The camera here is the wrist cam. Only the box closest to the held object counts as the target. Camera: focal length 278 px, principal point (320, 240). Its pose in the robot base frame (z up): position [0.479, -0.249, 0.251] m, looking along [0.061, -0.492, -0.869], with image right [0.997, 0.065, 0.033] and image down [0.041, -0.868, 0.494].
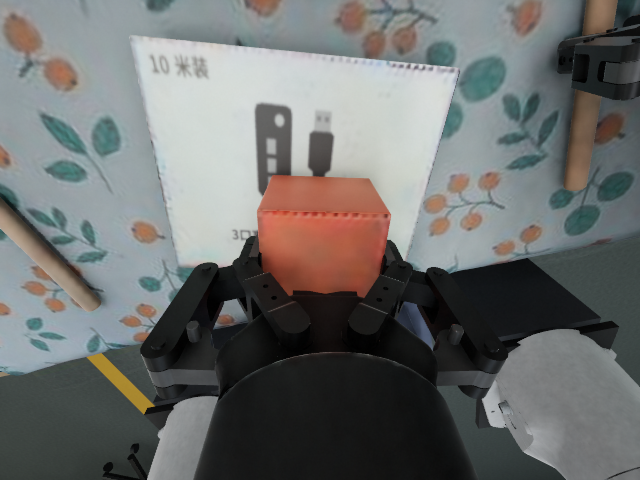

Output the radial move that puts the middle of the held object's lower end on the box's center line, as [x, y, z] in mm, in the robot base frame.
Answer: [-19.5, 26.7, 0.0]
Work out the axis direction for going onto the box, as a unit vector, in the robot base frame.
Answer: [0.00, 0.00, -1.00]
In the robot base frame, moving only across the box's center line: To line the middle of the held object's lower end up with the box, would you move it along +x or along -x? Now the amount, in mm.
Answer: 19.5 mm -x
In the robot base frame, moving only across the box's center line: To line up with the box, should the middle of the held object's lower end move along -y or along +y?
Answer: +y
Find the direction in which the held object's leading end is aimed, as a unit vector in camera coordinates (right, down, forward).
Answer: [-0.03, -0.49, 0.87]
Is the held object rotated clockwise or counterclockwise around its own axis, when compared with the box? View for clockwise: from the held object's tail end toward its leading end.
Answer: Counterclockwise
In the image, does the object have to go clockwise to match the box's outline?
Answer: Yes.
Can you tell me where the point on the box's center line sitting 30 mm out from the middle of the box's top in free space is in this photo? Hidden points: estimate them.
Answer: (293, 198)
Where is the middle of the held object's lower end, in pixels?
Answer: (319, 217)
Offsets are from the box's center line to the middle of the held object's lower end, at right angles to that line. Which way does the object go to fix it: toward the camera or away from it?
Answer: Toward the camera, 27.3 mm.
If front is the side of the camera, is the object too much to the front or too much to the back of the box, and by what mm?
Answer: Too much to the back, 27.3 mm.
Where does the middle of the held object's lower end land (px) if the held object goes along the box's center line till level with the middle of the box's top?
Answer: (319, 217)
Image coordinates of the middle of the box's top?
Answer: (295, 184)
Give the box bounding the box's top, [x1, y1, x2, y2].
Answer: [126, 33, 461, 278]
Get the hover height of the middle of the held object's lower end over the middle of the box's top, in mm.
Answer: 1.0
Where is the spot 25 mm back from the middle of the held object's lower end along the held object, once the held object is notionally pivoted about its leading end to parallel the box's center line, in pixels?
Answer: (320, 232)
